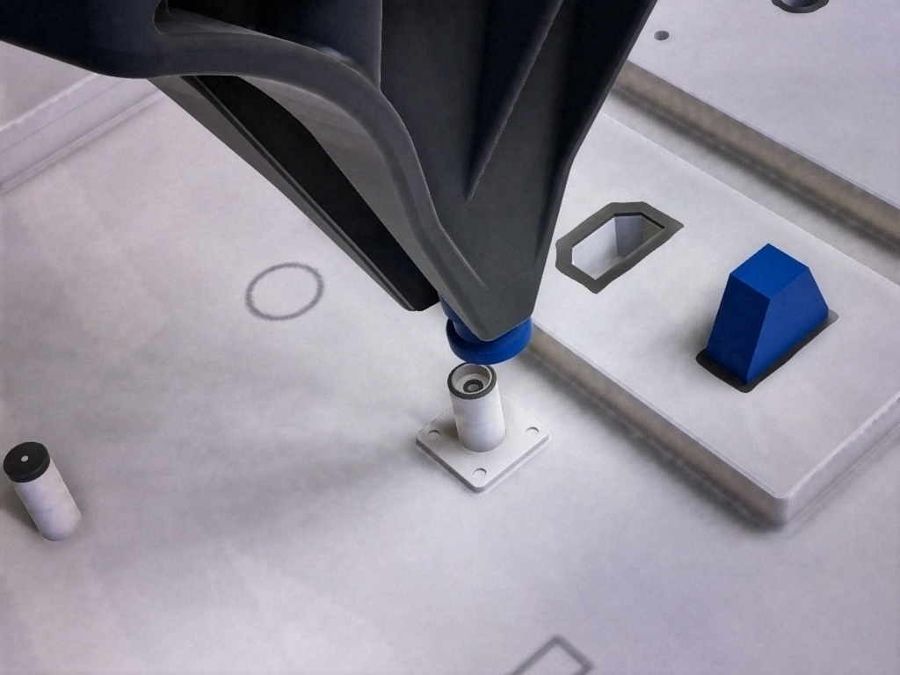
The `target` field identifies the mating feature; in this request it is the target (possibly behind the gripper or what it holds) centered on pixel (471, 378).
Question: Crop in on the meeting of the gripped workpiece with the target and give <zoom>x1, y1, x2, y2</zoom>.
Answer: <zoom>400, 250, 560, 410</zoom>
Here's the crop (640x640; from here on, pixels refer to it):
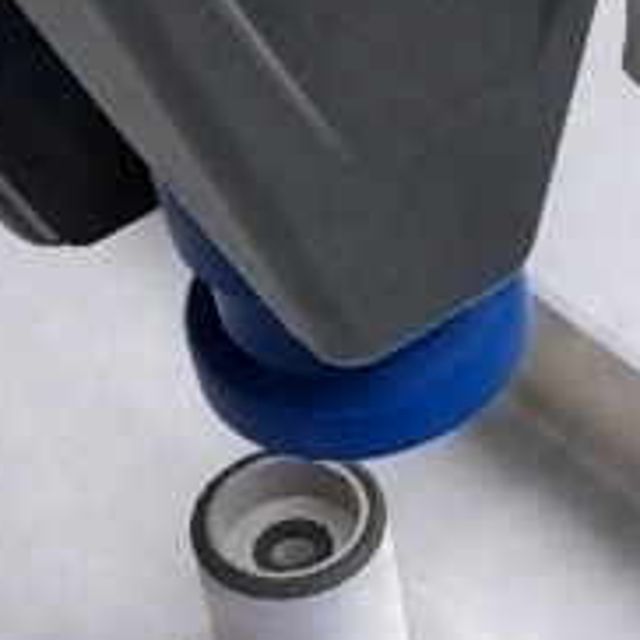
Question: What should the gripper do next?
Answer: Tilt the gripped workpiece's top 3° right, pivoting on its leading end. Move the gripped workpiece 0.0044 m left and 0.0018 m farther from the camera. Then push it straight on.
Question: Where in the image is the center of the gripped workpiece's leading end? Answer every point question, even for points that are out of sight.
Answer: [364, 340]
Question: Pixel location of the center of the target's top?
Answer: [287, 514]
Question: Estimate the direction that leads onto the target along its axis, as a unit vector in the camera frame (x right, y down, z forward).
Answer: [0.13, 0.67, 0.73]
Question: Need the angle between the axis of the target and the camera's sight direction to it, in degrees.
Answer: 41
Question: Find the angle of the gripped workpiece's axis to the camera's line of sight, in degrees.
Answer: 44
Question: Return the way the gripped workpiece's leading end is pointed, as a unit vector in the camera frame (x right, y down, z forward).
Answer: [0.19, 0.67, 0.72]
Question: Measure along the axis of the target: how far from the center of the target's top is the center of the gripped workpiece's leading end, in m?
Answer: 0.0118 m
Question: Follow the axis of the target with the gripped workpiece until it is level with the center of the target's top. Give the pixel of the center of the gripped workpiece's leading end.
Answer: [396, 528]
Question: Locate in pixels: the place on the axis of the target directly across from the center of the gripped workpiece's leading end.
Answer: [251, 327]
